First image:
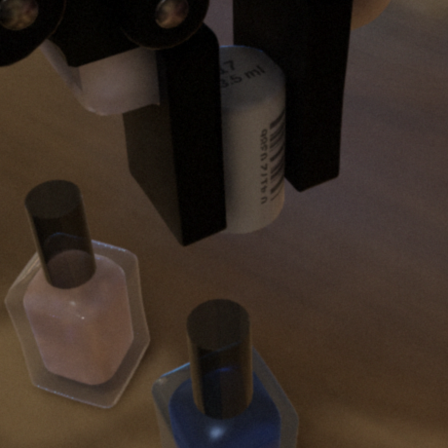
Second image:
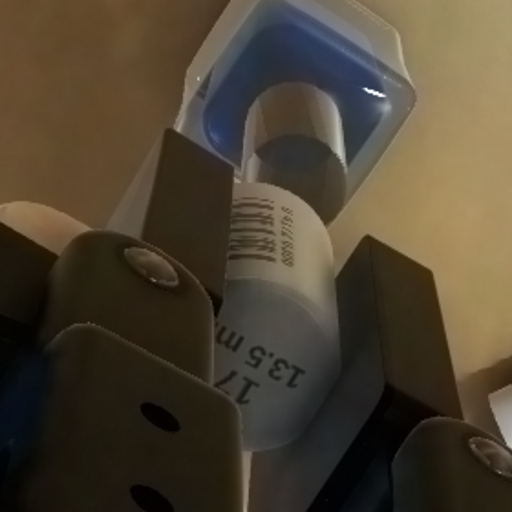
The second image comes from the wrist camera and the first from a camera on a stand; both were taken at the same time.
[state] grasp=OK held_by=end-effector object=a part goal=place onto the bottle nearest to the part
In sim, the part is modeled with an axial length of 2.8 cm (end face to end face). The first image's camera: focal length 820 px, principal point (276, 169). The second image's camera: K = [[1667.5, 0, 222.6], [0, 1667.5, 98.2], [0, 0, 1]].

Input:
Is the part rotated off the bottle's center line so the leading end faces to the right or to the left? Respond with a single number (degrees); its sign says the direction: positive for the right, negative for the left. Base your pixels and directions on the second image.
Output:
-1

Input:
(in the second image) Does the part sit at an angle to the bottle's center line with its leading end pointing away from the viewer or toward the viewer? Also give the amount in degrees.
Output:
1° away

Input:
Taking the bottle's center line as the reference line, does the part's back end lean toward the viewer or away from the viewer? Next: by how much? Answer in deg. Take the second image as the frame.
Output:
1° toward

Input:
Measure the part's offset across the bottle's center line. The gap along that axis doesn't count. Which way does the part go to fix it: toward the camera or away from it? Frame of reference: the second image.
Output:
Away from the camera, 2 mm.

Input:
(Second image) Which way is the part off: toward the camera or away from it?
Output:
Toward the camera, 2 mm.
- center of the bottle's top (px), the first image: (218, 324)
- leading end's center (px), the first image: (235, 199)
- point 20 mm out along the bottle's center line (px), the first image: (214, 257)
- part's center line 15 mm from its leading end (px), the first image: (233, 135)
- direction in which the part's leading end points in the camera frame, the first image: [-0.01, 0.73, 0.68]
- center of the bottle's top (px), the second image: (294, 184)
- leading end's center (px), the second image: (249, 260)
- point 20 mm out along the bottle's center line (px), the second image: (294, 241)
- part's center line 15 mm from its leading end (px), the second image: (248, 314)
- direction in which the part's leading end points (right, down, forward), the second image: [0.03, -0.25, 0.97]
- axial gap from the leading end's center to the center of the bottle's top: 32 mm
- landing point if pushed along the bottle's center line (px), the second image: (255, 167)
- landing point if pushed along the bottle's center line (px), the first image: (239, 311)
